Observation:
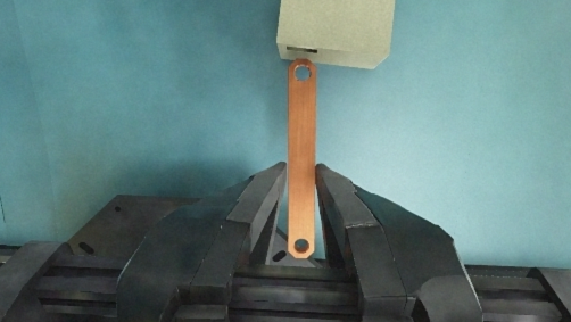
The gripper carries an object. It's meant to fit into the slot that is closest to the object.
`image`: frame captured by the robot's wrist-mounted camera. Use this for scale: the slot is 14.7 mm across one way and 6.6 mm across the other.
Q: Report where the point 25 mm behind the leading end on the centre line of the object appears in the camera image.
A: [302, 109]
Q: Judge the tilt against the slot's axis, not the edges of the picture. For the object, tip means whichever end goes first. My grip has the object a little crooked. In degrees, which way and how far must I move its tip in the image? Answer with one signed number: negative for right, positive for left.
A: -6.2°
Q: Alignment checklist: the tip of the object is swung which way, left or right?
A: left
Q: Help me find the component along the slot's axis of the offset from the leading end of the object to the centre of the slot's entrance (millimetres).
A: 2.4
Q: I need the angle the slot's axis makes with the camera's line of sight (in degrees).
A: 75.0
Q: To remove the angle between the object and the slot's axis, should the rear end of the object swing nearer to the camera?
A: Yes
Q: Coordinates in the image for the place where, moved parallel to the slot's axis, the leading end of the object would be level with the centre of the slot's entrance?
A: [302, 54]
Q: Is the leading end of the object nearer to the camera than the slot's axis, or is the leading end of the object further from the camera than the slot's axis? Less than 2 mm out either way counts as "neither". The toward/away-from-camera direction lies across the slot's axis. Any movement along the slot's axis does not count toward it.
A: Further
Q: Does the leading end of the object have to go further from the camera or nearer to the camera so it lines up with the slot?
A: Nearer
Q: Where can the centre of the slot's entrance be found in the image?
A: [302, 49]
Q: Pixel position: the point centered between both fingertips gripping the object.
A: [301, 162]
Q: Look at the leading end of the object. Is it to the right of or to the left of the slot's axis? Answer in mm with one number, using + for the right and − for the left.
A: 0.6
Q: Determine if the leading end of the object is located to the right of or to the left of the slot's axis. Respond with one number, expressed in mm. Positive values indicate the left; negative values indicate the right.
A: -0.6
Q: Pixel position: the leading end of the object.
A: [302, 59]
